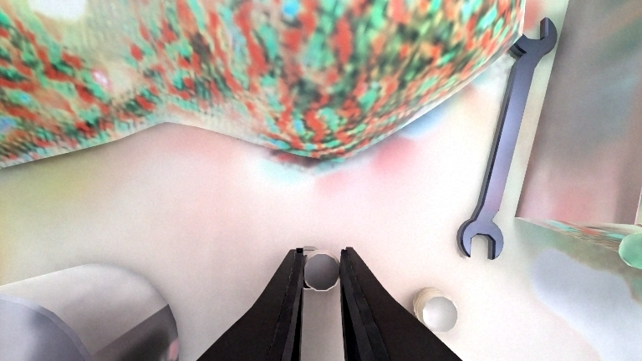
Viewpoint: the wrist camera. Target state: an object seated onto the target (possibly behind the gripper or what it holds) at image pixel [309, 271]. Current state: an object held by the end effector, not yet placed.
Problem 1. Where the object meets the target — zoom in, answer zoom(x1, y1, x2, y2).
zoom(260, 230, 360, 330)
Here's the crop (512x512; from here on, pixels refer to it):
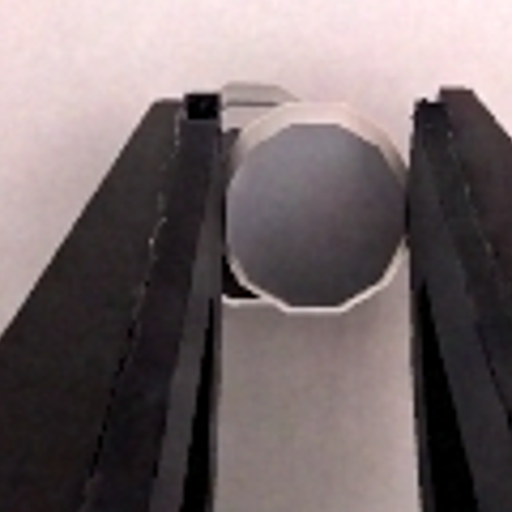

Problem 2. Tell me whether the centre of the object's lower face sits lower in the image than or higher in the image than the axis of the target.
higher

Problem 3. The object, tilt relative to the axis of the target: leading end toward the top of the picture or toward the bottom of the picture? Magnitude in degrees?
up, 1°

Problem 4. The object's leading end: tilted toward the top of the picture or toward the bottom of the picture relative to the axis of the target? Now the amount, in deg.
up, 1°

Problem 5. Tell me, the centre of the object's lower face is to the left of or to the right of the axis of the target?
right

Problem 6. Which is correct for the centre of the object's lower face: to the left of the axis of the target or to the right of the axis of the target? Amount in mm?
right, 5 mm

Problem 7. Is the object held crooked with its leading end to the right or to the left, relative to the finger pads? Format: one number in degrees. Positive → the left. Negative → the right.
0

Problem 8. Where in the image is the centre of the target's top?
[253, 211]

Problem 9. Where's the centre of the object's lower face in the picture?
[313, 198]

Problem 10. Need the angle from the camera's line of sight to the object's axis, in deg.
16°

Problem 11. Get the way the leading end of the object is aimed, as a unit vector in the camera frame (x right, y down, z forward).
[-0.02, 0.08, 1.00]

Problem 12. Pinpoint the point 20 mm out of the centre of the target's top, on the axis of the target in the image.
[242, 293]

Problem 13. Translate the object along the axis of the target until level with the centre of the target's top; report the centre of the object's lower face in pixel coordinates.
[313, 188]
